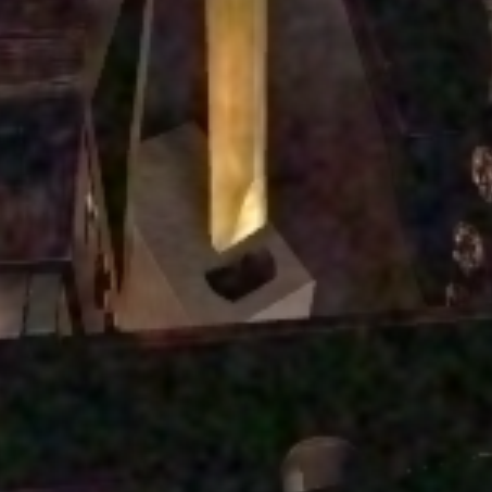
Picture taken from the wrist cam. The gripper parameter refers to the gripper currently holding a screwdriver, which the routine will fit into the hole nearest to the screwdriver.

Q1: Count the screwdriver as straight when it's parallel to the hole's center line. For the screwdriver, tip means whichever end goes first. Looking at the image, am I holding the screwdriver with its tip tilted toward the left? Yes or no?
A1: No
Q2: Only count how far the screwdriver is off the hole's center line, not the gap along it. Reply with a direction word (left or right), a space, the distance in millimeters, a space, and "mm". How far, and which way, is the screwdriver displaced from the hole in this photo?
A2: left 1.2 mm
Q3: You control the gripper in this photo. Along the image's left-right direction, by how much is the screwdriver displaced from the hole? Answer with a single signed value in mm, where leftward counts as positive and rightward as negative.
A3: +1.2 mm
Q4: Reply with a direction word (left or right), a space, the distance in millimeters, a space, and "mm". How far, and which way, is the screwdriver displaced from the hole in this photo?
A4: left 1.2 mm
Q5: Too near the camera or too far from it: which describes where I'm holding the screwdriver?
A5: Too far from it.
